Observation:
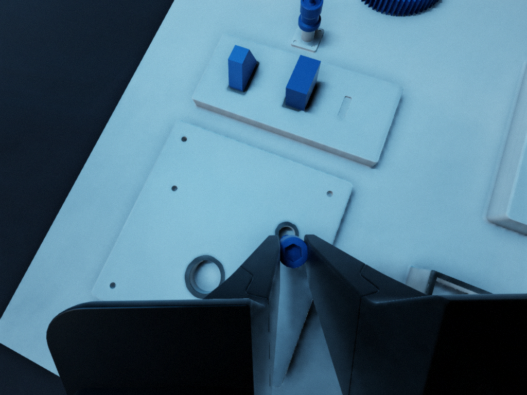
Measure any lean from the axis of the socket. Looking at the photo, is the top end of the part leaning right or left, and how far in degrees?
Right, 3°
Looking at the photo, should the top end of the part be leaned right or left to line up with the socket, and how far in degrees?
Left, 3°
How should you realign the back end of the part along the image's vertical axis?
Tilt it up
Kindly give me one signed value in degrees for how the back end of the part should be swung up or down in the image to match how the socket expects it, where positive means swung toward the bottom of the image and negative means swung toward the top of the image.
-9°
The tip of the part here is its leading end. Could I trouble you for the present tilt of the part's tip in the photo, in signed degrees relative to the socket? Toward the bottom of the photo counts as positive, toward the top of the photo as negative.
-9°
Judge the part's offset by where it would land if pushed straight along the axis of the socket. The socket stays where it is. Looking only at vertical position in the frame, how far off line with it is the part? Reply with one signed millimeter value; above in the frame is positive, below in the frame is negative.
-5 mm
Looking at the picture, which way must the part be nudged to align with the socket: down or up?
Up
